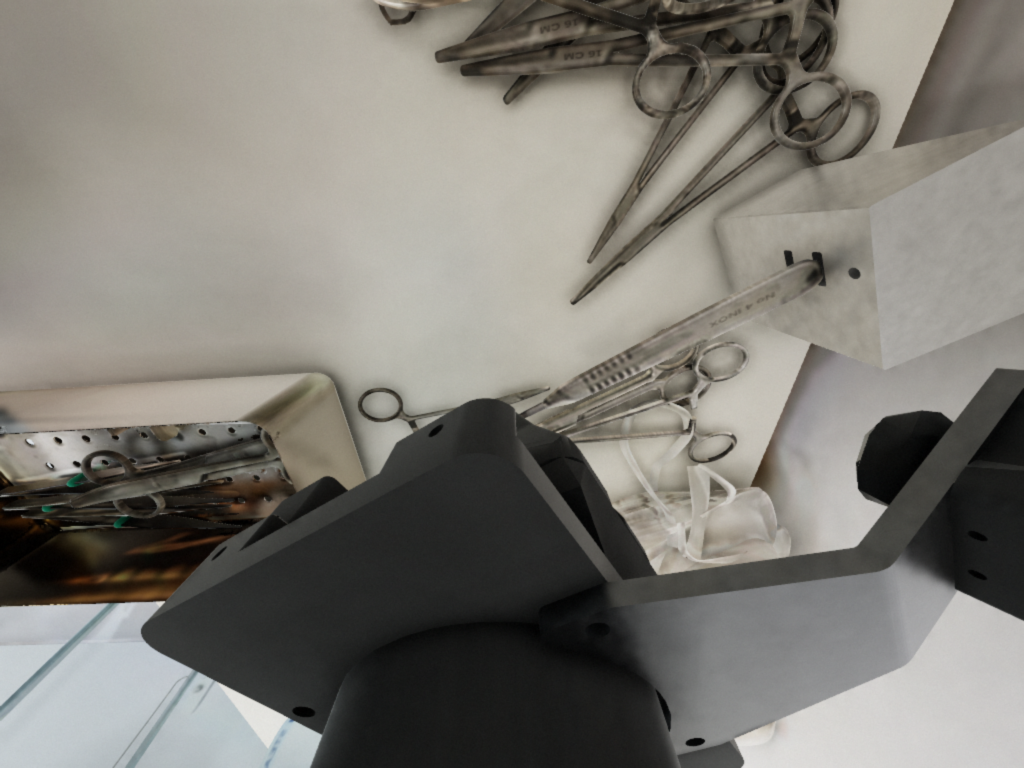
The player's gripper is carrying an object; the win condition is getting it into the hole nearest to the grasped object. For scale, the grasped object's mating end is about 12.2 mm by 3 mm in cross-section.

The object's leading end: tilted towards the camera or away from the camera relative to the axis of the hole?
towards
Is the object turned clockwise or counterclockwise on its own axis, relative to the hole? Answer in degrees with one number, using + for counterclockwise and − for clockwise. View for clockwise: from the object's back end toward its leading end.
-1
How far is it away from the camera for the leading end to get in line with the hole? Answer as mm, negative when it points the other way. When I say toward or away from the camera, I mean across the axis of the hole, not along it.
2.3
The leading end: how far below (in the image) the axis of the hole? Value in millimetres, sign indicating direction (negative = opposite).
-0.1
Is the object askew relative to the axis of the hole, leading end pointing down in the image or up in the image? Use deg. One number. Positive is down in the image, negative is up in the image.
0
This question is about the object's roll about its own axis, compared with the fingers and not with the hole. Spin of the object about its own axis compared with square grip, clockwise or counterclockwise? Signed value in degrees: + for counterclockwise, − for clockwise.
-1
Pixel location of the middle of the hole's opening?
[819, 269]
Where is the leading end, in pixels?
[819, 268]
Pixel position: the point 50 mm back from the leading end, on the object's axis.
[677, 339]
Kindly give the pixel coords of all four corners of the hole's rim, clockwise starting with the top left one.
[811, 251], [821, 252], [826, 286], [816, 285]
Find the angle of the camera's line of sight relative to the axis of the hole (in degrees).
57°
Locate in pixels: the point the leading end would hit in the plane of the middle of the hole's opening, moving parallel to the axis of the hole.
[823, 266]
